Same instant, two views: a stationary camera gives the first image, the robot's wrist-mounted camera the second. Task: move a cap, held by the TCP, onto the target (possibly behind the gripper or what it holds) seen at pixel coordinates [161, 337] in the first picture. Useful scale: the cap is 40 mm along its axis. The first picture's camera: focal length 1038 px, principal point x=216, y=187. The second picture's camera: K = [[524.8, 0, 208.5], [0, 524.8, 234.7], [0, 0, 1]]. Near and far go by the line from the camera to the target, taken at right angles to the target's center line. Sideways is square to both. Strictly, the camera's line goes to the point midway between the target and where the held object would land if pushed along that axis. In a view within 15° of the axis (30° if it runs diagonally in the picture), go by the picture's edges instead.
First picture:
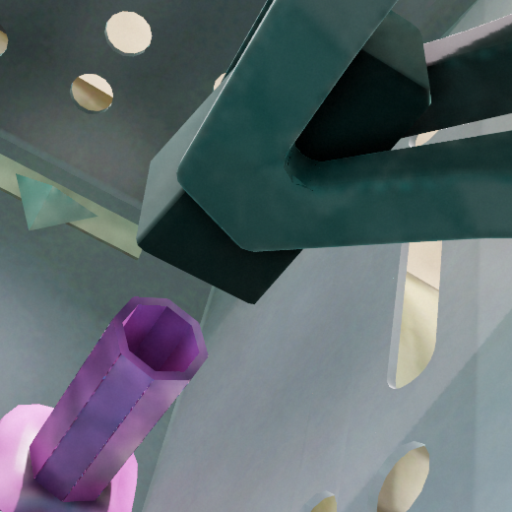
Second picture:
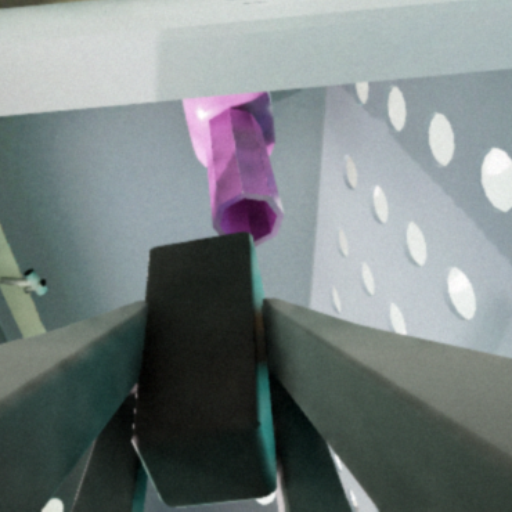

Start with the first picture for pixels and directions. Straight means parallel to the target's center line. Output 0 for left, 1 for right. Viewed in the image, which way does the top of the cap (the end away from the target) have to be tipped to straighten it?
0
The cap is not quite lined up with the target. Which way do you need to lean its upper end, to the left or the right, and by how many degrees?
To the left, 6°
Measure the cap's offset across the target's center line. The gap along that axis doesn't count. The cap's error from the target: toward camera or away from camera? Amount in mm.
Away from camera, 8 mm.
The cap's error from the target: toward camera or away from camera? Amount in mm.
Away from camera, 8 mm.
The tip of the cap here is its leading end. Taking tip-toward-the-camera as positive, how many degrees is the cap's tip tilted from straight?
4 degrees
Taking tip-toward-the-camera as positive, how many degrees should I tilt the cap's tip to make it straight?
-4 degrees
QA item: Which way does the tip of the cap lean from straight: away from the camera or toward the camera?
The tip leans 4° toward the camera.
